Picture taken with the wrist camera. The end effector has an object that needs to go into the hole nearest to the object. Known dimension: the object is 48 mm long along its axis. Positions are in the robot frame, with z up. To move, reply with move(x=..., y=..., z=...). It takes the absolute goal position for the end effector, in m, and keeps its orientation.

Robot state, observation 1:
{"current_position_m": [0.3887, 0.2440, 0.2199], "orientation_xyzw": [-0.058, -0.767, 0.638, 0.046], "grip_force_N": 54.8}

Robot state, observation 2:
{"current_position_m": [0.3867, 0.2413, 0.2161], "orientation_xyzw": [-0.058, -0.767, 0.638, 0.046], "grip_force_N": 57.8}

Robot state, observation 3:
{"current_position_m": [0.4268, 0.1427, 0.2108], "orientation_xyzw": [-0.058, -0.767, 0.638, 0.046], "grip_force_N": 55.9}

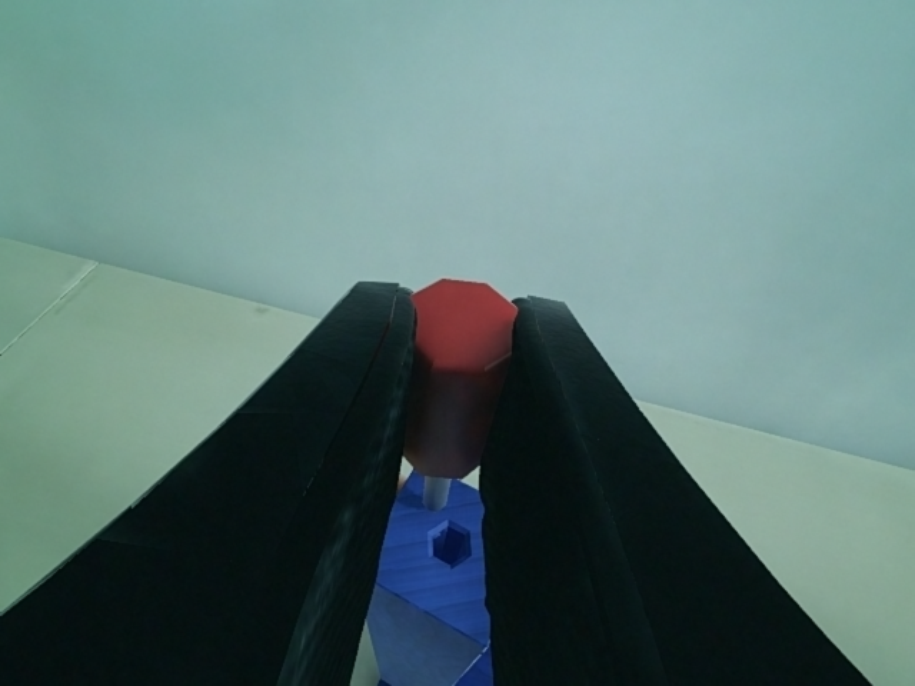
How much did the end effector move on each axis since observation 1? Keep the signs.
[0.0381, -0.1013, -0.0091]
